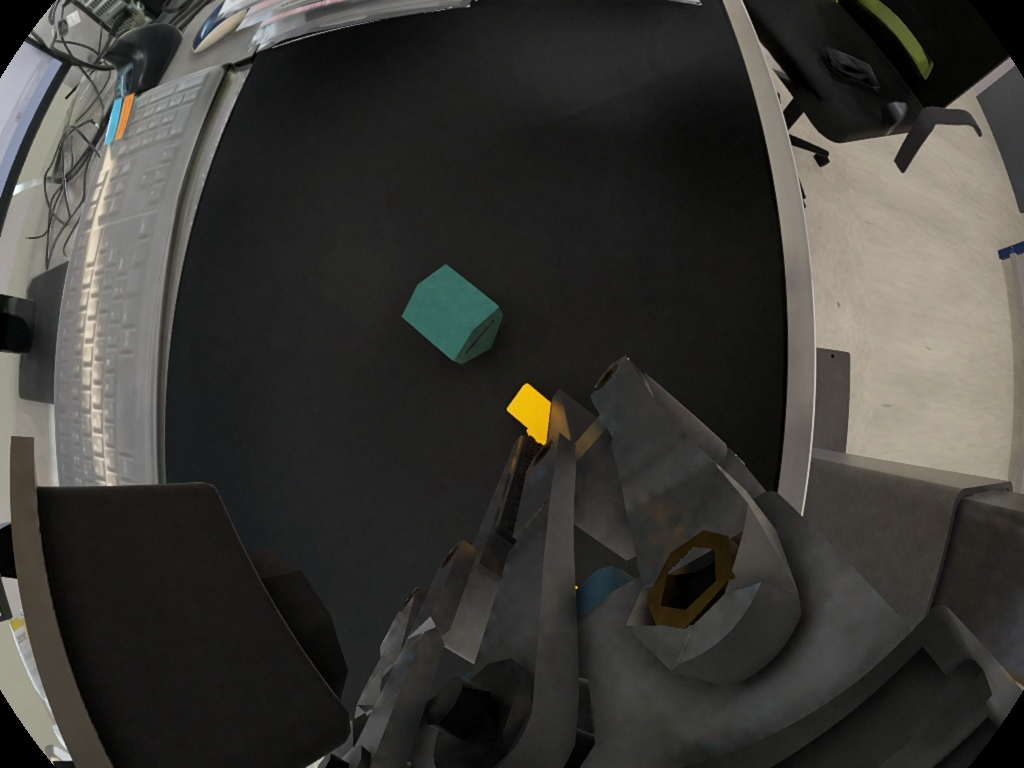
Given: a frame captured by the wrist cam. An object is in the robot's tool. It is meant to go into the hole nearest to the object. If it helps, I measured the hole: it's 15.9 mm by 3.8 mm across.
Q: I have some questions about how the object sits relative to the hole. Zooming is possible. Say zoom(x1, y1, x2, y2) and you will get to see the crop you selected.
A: zoom(420, 270, 600, 450)
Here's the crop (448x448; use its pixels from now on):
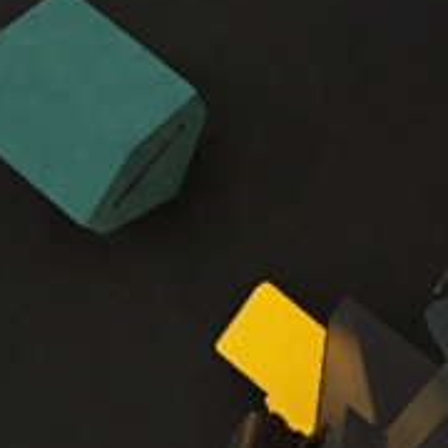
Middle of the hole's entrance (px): (148, 166)
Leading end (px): (238, 315)
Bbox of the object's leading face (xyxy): [211, 280, 265, 349]
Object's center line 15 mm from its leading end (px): (309, 376)
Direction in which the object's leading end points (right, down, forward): [-0.76, -0.64, 0.14]
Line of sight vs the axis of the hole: 77.2°
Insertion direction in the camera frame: [-0.76, -0.64, 0.09]
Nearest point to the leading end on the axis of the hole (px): (273, 271)

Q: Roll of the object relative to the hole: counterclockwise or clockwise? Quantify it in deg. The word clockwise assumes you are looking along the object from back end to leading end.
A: Counterclockwise, 31.6°

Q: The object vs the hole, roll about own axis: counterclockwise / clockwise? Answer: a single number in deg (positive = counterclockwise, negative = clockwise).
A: +31.6

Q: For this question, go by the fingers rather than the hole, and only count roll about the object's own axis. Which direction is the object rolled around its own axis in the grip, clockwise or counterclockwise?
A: Counterclockwise

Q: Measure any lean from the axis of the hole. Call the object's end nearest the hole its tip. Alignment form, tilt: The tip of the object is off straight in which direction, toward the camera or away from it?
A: The tip is off straight by 3.2° away from the camera.

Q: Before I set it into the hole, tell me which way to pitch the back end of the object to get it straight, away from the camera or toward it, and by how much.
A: Away from the camera by 3.2°

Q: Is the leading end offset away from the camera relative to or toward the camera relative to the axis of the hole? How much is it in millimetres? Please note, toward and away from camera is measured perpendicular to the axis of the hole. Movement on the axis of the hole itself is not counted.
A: Away, 3 mm
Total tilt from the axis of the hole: 3.2°
